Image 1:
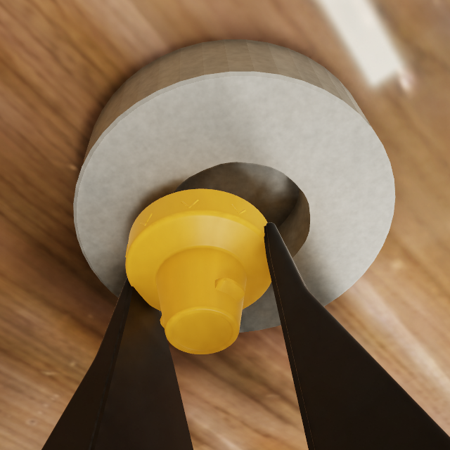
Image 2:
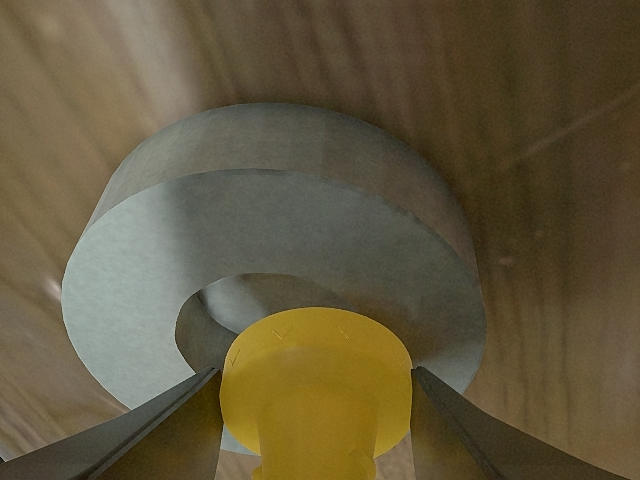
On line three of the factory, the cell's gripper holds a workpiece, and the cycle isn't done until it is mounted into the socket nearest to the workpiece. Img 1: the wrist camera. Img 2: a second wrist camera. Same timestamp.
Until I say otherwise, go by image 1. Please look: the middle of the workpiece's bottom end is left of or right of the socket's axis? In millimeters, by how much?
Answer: left, 10.6 mm

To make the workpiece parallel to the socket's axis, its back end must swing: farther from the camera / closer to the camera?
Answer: closer

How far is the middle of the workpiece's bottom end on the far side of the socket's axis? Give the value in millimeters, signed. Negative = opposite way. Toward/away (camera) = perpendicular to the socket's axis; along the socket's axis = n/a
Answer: 1.2

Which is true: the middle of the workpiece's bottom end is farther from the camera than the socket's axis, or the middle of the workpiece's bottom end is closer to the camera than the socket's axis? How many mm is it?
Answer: farther, 1.2 mm

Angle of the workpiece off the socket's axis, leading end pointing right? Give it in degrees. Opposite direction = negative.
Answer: 1

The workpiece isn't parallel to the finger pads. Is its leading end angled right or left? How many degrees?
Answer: 0°
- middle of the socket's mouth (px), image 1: (236, 227)
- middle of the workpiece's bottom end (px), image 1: (200, 246)
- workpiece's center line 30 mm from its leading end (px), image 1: (202, 330)
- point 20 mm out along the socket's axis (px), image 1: (242, 273)
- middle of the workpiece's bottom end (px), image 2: (318, 374)
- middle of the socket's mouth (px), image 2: (272, 344)
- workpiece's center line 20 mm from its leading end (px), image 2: (316, 455)
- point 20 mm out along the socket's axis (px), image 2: (261, 421)
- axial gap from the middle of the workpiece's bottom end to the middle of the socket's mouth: 5.9 mm
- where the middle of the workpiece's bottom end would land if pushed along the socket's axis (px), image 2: (319, 353)
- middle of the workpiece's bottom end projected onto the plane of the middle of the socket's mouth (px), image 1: (200, 233)
